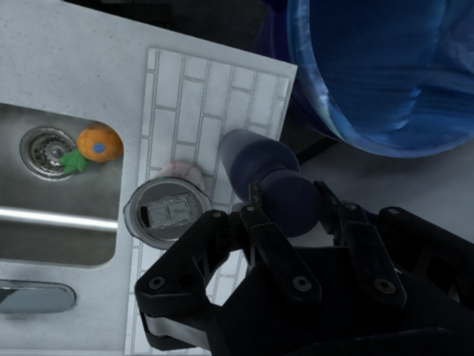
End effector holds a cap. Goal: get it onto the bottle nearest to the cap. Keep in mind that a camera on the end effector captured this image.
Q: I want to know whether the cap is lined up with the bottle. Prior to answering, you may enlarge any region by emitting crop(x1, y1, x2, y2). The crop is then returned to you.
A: crop(200, 140, 310, 250)
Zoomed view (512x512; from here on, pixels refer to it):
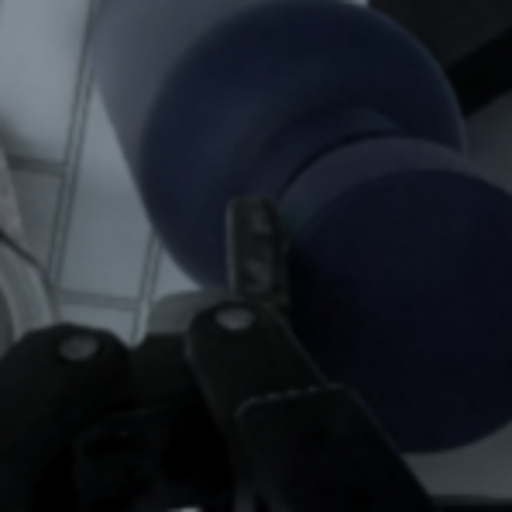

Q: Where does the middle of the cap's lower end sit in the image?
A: (387, 261)

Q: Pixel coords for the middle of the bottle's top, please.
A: (369, 230)

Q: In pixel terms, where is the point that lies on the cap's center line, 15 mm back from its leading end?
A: (404, 290)

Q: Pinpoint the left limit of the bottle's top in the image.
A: (269, 235)

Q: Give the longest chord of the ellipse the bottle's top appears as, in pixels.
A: 205

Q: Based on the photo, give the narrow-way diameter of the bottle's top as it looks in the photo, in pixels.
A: 184

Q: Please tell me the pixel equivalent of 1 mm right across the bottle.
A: 5.4

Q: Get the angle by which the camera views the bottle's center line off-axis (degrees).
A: 26

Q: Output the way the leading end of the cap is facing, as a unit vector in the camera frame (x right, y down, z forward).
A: [0.03, -0.21, 0.98]

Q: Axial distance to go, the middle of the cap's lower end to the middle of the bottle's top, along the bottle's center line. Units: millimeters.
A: 14.5 mm

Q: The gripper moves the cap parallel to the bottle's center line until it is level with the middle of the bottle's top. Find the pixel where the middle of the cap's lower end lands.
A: (360, 233)

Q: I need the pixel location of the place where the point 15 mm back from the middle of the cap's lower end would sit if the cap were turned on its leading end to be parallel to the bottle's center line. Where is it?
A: (420, 295)

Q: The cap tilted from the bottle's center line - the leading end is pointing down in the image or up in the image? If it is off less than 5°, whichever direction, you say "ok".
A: ok

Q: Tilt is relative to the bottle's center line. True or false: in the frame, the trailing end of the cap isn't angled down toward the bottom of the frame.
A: True

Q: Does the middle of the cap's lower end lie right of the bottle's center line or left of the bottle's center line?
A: Left

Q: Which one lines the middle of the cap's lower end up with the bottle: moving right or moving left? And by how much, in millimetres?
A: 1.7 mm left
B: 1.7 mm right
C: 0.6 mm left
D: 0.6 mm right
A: B

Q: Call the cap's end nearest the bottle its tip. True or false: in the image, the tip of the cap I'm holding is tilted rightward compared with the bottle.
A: True

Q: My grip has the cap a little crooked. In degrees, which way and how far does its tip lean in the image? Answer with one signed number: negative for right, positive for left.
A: -10°
